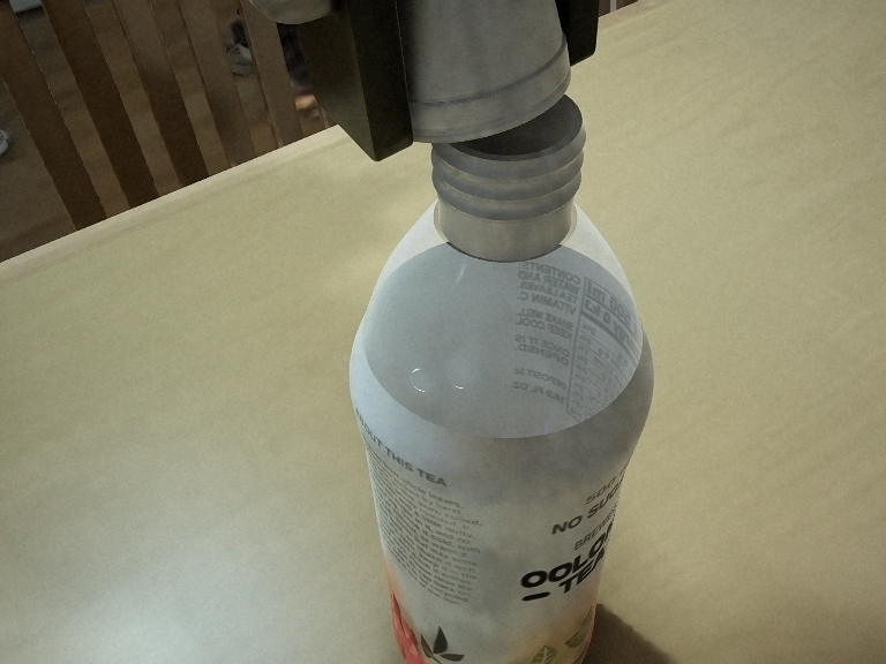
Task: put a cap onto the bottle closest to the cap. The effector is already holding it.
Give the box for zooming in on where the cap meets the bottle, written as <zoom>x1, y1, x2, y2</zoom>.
<zoom>280, 0, 660, 380</zoom>
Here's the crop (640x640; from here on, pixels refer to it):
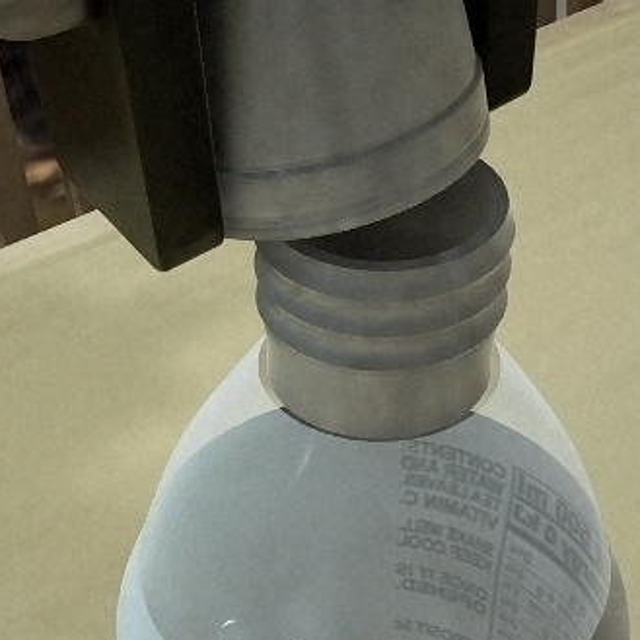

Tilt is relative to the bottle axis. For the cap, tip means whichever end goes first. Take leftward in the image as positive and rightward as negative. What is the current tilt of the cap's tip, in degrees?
-12°

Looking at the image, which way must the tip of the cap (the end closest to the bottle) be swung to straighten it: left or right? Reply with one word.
left

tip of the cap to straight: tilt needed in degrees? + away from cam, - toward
+6°

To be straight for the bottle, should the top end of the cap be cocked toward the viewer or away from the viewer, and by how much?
Toward the viewer, 6°

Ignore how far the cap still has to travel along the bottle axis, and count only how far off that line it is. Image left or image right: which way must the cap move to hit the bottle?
Image right

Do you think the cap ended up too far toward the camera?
No

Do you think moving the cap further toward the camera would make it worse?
No

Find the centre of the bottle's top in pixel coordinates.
(383, 198)

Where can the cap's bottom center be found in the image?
(325, 158)

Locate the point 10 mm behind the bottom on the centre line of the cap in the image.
(304, 61)

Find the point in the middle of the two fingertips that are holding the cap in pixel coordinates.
(296, 135)

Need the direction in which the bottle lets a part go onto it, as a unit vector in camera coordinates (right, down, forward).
[0.03, 0.68, 0.73]

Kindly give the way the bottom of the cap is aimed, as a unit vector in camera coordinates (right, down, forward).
[0.22, 0.74, 0.63]

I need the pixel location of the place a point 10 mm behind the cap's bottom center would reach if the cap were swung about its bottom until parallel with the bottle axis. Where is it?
(325, 64)

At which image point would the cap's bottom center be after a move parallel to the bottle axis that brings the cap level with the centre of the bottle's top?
(325, 190)
